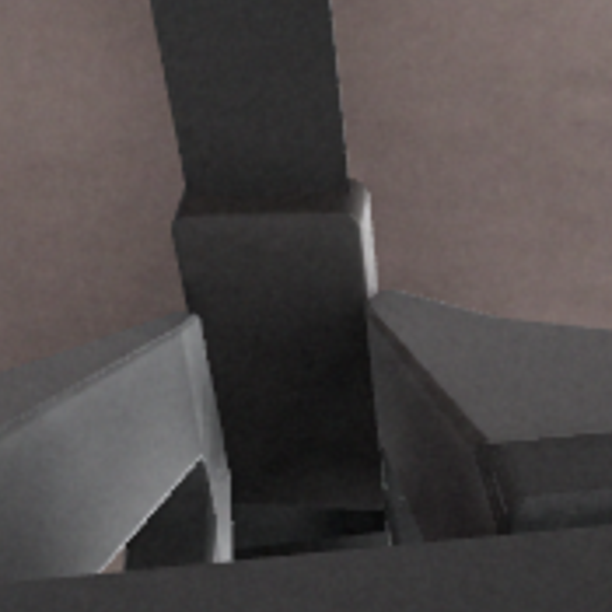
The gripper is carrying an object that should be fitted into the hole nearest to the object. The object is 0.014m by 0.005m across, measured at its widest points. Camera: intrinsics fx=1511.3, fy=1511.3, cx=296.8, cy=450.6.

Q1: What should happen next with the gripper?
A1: Twist the object 11.4° counterclockwise, as seen from its tail end. Then guide it straight in.

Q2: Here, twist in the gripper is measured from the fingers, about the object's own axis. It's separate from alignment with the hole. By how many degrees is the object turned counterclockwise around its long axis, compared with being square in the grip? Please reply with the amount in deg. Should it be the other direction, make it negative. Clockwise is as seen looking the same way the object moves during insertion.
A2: -9.3

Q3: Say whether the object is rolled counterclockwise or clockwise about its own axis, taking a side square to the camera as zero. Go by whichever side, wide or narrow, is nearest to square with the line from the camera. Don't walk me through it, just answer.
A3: Clockwise
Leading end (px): (311, 490)
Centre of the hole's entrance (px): (314, 496)
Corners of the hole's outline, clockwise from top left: (201, 469), (419, 444), (434, 526), (203, 552)
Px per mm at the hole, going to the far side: 7.9
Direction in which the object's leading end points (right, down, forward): [0.11, 0.73, 0.67]
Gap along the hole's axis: 0.001 m
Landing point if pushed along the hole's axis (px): (313, 501)
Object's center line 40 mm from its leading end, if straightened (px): (258, 64)
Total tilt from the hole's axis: 1.4°
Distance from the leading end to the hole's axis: 0.001 m
